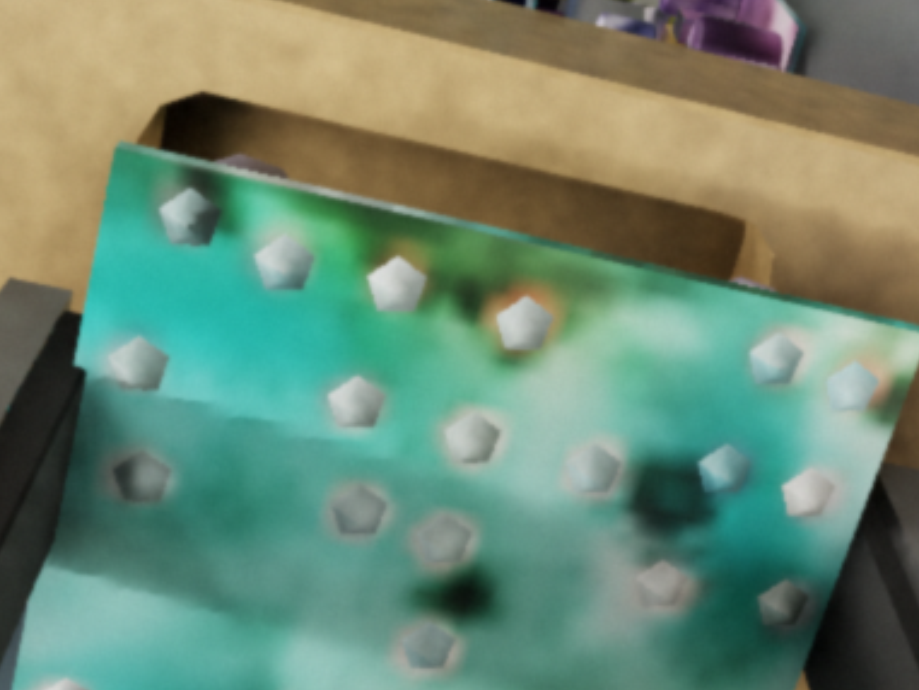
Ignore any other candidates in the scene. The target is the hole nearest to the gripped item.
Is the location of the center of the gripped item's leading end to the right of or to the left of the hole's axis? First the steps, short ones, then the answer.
Leading end at [448, 420], hole at [424, 368]
Gap along the axis ≈ 7.4 mm
Pushed straight in, it lands at [451, 374]
Its miss has a component of 27.1 px to the right
Scale that way ≈ 12.07 px/mm
Offset = 27.1 / 12.07 = 2.2 mm
So: right
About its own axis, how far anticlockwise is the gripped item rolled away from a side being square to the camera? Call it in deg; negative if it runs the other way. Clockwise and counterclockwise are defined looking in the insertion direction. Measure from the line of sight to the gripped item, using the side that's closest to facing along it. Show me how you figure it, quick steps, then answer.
Across its leading end, its midline runs from [140, 353] to [734, 482]
Square to the camera, that would run from [136, 439] to [749, 401]
So it's rolled about 17° clockwise
So: -17
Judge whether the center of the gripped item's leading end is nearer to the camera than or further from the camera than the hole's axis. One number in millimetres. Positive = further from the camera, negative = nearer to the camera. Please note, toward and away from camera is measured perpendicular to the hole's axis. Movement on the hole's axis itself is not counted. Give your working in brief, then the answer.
Leading end at [448, 420], hole at [424, 368]
Gap along the axis ≈ 7.4 mm
Pushed straight in, it lands at [451, 374]
Its miss has a component of 4.2 px further from the camera
Scale that way ≈ 10.67 px/mm
Offset = 4.2 / 10.67 = 0.4 mm
So: 0.4
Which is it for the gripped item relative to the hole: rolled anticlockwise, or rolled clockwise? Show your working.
Across its leading end, its midline runs from [140, 353] to [734, 482]
Matched to the hole, that would run from [138, 361] to [736, 475]
So it's rolled about 2° clockwise
So: clockwise
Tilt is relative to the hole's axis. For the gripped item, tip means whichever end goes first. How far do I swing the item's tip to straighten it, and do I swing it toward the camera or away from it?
4°, toward the camera
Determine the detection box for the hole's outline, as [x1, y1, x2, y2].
[77, 78, 790, 610]
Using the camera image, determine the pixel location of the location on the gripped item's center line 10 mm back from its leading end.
[452, 485]
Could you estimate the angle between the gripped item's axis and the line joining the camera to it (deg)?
27°
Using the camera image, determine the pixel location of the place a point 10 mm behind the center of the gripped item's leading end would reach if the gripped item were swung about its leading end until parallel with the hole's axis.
[445, 493]
